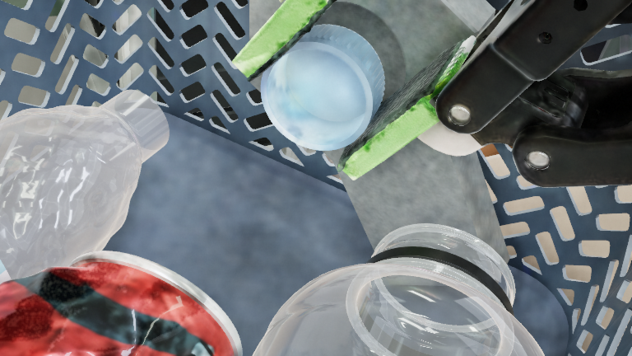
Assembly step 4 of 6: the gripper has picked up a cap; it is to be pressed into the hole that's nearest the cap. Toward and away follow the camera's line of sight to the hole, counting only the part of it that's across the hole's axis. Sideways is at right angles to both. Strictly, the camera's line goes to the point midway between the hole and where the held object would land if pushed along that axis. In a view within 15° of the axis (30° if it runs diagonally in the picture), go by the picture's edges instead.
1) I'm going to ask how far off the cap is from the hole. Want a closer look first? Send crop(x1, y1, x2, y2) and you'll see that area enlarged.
crop(270, 0, 470, 200)
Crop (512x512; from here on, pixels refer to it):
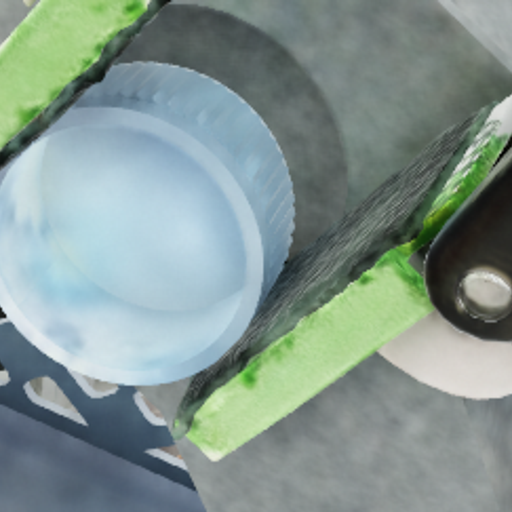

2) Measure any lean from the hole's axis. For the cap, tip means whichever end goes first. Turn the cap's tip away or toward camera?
toward

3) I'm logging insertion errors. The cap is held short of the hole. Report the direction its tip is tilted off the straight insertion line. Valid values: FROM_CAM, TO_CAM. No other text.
FROM_CAM
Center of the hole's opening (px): [202, 154]
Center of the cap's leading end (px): [163, 191]
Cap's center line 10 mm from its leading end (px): [135, 227]
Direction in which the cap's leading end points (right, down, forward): [0.31, -0.49, 0.82]
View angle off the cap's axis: 28 degrees
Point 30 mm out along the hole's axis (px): [67, 281]
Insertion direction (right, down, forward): [0.48, -0.54, 0.69]

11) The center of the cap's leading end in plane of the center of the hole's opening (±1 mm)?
No
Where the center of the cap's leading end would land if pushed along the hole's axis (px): [203, 153]
